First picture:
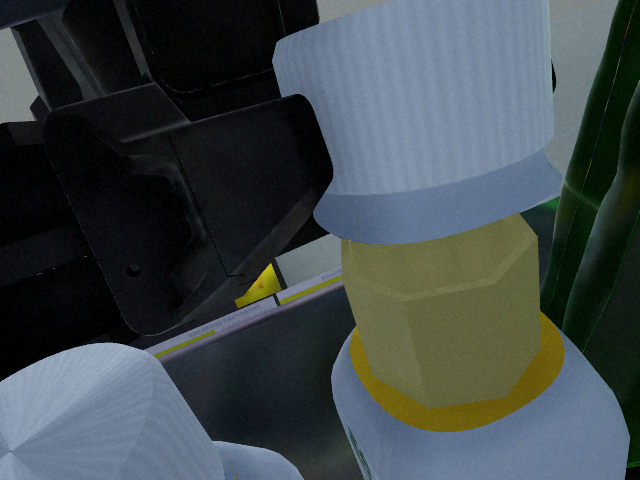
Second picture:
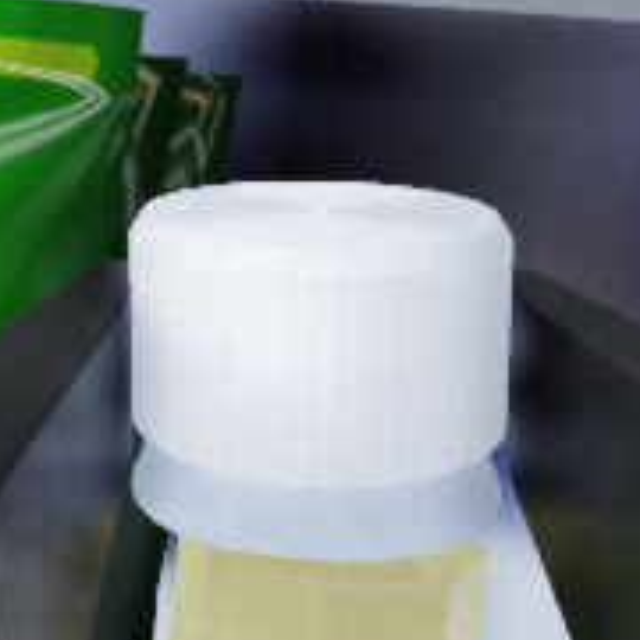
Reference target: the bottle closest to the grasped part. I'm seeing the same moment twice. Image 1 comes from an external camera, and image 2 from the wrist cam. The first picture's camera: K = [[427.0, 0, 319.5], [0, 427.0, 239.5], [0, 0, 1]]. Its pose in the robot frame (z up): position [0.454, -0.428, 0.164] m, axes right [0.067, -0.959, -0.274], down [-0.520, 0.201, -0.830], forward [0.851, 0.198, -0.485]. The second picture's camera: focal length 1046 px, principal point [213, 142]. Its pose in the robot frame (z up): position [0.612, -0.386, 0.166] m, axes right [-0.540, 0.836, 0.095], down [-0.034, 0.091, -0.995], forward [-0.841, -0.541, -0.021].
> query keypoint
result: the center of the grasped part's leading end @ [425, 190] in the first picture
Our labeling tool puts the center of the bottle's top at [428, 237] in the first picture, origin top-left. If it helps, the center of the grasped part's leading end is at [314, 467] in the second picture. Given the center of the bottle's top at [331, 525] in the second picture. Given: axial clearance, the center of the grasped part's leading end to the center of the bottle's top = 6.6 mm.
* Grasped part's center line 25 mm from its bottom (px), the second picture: [318, 222]
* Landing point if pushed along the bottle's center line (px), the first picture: [431, 225]
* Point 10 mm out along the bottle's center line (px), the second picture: [340, 429]
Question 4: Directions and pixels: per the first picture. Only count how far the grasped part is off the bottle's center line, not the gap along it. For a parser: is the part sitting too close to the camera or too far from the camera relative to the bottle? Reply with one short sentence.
It is too far from the camera.
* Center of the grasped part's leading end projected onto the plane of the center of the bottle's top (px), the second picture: [308, 531]
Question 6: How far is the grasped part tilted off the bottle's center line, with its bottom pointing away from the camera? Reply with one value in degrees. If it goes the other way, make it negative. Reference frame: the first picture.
-7.9
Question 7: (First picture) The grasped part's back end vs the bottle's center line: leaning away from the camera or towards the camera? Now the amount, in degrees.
Away, 7.9 degrees
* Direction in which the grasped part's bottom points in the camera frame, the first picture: [0.24, 0.90, 0.37]
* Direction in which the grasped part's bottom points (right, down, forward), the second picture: [0.00, 0.99, 0.12]
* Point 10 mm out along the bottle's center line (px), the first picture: [418, 181]
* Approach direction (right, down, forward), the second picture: [-0.10, 1.00, 0.02]
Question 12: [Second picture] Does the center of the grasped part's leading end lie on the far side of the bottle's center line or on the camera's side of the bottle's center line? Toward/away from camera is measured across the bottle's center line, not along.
Camera's side
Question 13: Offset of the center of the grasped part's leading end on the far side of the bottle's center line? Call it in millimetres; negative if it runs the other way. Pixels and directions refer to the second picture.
-2.7
